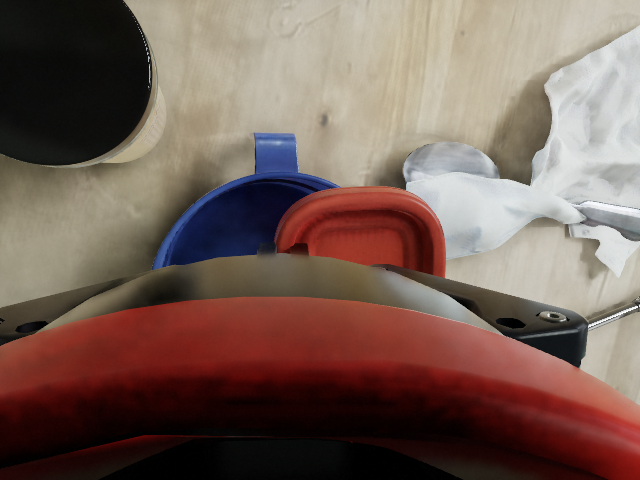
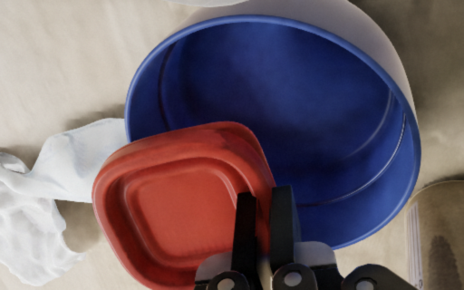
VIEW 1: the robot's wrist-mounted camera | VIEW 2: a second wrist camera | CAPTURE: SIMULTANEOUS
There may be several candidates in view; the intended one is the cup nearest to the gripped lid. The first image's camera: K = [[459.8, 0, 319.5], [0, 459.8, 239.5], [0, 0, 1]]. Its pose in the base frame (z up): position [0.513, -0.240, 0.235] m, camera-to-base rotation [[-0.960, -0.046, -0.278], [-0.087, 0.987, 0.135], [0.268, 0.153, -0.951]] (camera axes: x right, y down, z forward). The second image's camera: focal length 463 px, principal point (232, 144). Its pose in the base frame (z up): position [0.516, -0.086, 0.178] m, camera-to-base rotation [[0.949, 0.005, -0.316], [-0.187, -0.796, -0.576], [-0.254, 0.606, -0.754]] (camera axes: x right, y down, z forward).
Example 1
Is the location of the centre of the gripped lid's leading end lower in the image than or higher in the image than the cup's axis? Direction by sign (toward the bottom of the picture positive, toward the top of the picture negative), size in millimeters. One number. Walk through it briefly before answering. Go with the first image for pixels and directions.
Leading end at (354, 272), cup at (282, 300)
Gap along the axis ≈ 11.5 mm
Pushed straight in, it lands at (345, 266)
Its miss has a component of 29.6 px toward the top of the picture
Scale that way ≈ 2.29 px/mm
Offset = 29.6 / 2.29 = 12.9 mm
Answer: -12.9

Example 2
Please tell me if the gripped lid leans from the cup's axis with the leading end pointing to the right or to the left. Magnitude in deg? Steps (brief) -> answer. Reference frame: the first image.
Leading end at (354, 272)
10 mm back along its center line: (357, 282)
If it were straight, that would be at (363, 278)
The difference has a component of 4.7 px to the left
At about 2.44 px/mm, that's 4.7 / 2.44 = 1.9 mm
Its tail end leans asin(1.9 / 10) = 11° that way, so its leading end points to the right
Answer: 11 degrees right

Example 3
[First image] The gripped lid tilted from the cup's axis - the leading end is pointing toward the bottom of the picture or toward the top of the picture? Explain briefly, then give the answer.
Leading end at (354, 272)
10 mm back along its center line: (357, 282)
If it were straight, that would be at (363, 278)
The difference has a component of 3.6 px toward the bottom of the picture
At about 2.52 px/mm, that's 3.6 / 2.52 = 1.4 mm
Its tail end leans asin(1.4 / 10) = 8° that way, so its leading end points toward the top of the picture
Answer: Up
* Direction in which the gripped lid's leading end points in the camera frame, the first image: [-0.07, -0.30, 0.95]
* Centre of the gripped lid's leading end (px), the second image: (194, 206)
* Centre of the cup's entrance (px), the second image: (261, 157)
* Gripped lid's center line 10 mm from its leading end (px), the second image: (189, 222)
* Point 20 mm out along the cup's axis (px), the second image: (249, 195)
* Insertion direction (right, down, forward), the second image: [0.25, -0.61, 0.75]
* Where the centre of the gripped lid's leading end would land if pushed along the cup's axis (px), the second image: (203, 186)

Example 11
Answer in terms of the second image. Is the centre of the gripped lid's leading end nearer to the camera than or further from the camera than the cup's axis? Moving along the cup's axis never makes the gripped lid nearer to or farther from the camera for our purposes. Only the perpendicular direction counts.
Further

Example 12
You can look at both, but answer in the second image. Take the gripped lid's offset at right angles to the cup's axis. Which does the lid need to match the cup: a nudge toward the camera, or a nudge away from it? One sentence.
It needs a nudge toward the camera.
